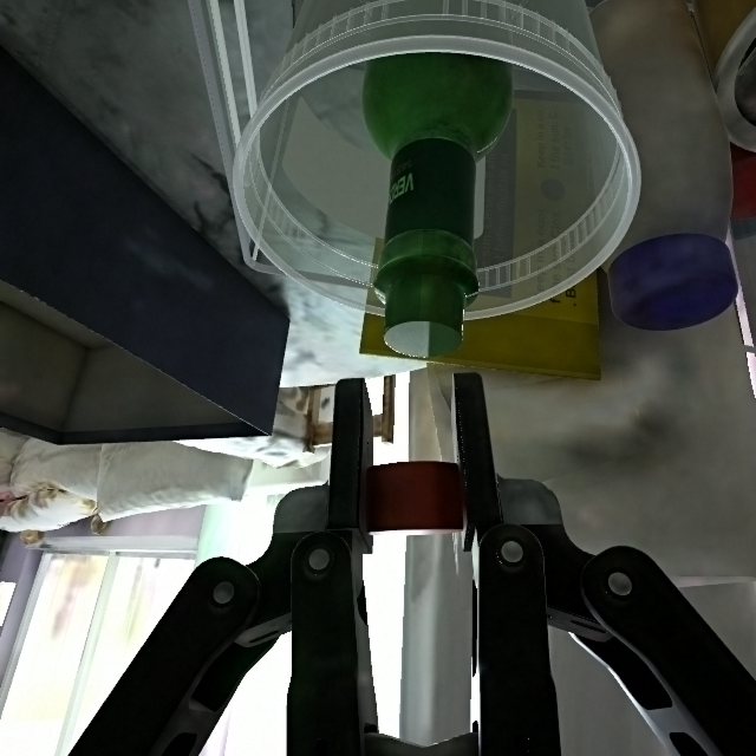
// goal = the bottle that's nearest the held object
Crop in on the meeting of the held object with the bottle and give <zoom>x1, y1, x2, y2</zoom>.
<zoom>190, 230, 560, 600</zoom>
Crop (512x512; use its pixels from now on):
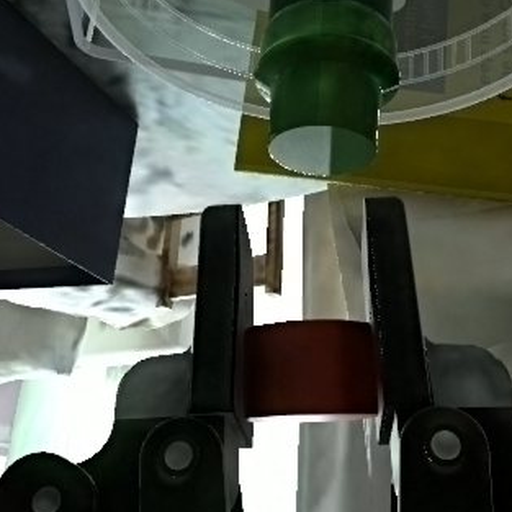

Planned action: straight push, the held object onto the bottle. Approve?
Not yet. Tilt the held object's back end 7° to the left and 5° nearer to the camera, pivoting on its leading end. Move the held object 1 mm to the right and 2 mm nearer to the camera. Then guide it straight on.

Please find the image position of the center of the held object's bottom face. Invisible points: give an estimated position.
(307, 331)

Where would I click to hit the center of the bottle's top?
(322, 152)

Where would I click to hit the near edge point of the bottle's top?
(324, 125)

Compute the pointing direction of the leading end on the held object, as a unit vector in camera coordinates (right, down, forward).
[-0.03, -0.95, 0.32]

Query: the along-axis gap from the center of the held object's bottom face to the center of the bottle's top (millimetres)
33 mm

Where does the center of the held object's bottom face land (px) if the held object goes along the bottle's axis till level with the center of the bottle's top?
(318, 156)
